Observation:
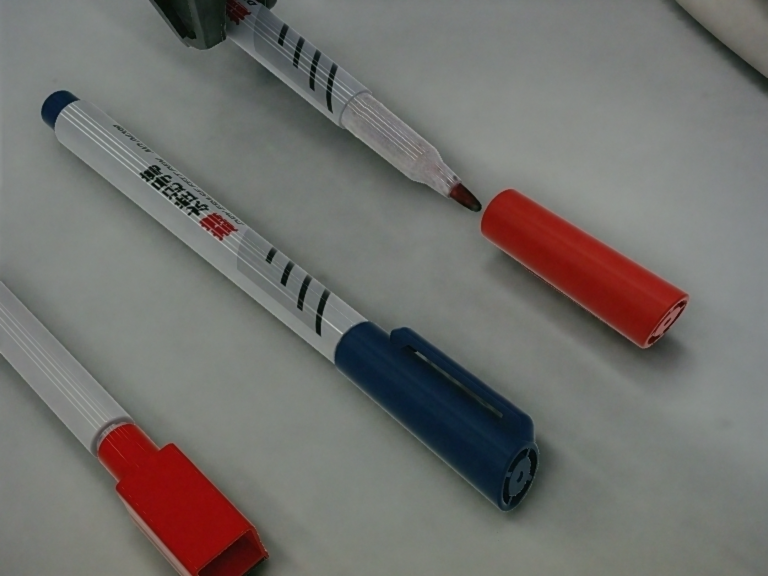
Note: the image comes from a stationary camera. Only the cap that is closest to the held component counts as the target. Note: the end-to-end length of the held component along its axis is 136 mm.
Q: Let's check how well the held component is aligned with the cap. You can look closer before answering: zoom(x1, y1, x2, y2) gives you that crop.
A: zoom(380, 130, 570, 320)
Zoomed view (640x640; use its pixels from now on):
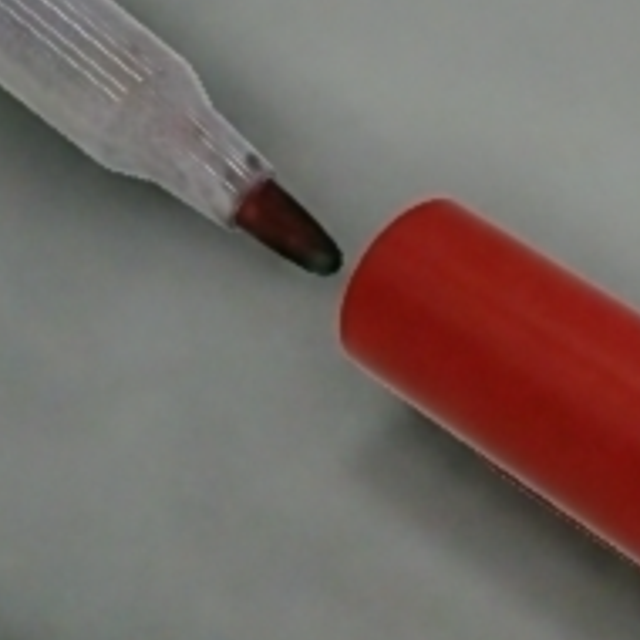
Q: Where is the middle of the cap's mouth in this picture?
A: (403, 281)
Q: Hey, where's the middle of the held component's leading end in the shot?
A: (338, 269)
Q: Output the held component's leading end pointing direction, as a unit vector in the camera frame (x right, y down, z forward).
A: [0.70, 0.61, -0.37]
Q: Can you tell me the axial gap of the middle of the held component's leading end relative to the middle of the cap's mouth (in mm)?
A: 9.3 mm
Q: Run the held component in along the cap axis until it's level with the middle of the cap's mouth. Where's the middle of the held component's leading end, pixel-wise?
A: (450, 342)
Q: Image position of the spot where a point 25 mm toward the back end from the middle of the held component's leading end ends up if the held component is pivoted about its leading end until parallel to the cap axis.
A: (56, 85)
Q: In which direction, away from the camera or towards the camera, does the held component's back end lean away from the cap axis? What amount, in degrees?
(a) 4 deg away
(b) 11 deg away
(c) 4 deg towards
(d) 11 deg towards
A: d
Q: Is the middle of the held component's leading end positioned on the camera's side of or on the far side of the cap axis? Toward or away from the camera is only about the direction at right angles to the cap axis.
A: Far side
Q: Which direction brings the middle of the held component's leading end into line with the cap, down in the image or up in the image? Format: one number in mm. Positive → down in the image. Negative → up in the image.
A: -1.5
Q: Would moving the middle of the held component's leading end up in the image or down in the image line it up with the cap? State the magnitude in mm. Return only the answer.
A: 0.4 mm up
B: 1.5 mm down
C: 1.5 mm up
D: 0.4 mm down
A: C
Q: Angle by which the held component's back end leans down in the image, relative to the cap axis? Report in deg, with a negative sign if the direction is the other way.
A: -5
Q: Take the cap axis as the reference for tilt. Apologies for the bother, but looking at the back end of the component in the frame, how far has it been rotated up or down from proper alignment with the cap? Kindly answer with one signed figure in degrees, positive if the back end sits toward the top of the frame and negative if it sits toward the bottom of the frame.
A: +5°
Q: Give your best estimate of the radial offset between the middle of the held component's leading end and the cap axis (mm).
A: 8.5 mm
